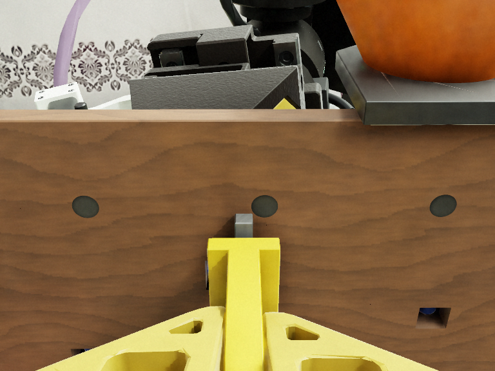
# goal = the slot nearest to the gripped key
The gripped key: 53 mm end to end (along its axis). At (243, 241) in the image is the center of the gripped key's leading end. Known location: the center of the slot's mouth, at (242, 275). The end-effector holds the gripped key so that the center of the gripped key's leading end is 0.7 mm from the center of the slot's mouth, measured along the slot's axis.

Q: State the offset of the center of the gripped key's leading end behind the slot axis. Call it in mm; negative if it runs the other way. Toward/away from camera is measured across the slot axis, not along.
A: -11
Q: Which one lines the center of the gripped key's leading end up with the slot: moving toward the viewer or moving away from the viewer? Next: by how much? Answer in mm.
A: 11 mm away
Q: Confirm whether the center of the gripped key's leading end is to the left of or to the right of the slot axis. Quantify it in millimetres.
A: 0 mm
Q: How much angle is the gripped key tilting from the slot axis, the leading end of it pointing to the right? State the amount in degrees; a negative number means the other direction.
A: -0.1
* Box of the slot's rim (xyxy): [205, 260, 279, 289]
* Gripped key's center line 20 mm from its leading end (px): (244, 301)
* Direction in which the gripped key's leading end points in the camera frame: [-0.01, -0.50, 0.86]
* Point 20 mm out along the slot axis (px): (242, 337)
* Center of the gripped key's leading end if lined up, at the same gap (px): (242, 277)
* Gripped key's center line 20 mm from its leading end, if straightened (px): (243, 302)
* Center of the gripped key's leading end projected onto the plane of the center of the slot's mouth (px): (243, 240)
